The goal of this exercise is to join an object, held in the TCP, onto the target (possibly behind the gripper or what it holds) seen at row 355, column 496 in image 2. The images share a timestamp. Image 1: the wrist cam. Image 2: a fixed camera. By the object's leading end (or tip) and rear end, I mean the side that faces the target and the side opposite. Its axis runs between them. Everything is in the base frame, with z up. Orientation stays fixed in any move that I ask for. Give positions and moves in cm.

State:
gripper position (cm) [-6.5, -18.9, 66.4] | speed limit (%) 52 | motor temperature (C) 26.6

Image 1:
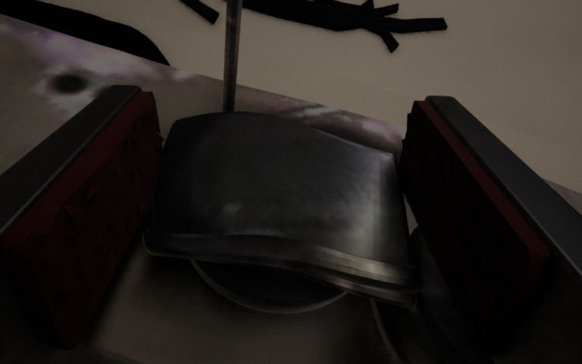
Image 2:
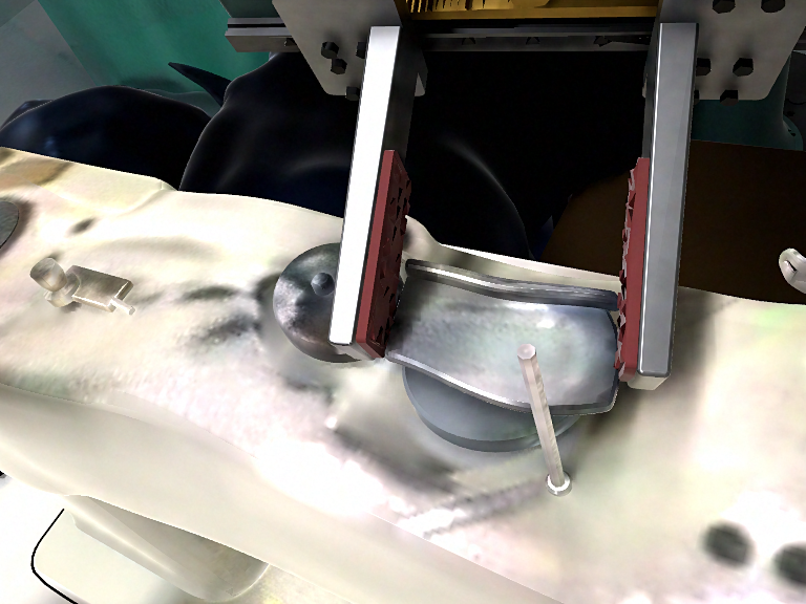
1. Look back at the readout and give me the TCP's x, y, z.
[-6.5, -18.9, 66.4]

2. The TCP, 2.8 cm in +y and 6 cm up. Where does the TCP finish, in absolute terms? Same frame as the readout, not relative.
[-6.5, -16.1, 72.4]

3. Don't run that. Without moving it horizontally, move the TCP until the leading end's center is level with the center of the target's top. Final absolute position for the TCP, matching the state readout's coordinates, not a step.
[-6.5, -18.9, 65.9]
